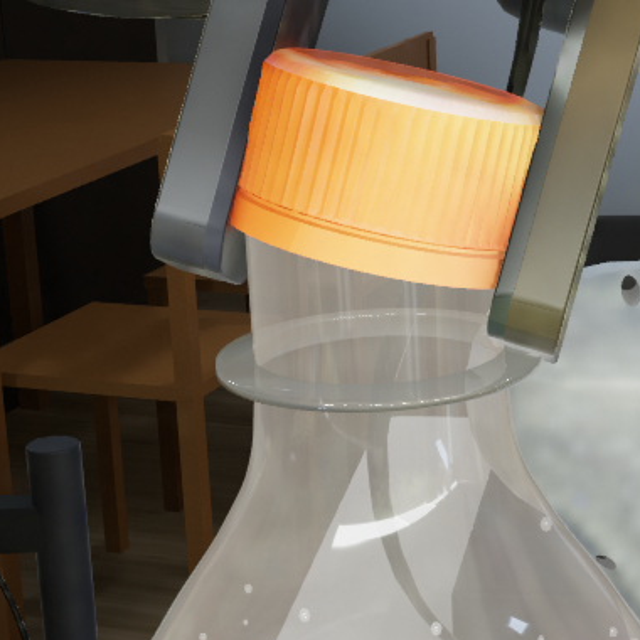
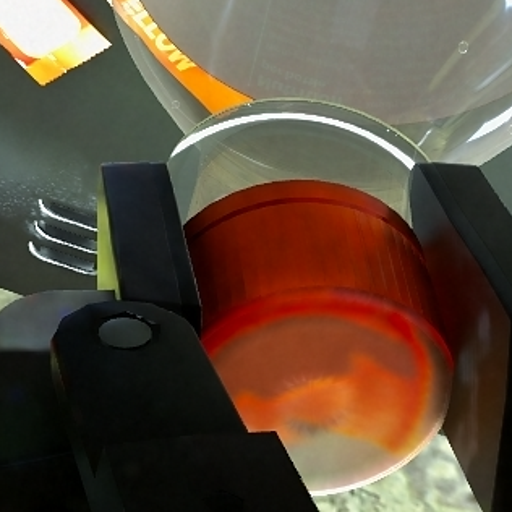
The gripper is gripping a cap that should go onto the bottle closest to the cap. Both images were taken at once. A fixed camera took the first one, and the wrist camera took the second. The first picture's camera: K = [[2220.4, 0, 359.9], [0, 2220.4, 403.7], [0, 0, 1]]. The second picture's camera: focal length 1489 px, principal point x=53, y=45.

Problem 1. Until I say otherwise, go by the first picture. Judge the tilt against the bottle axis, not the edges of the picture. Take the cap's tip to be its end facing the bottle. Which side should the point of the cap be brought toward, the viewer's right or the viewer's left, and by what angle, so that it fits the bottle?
The viewer's right, 15°
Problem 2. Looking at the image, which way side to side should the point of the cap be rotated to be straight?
Right
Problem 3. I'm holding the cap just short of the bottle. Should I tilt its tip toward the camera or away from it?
Away from the camera.
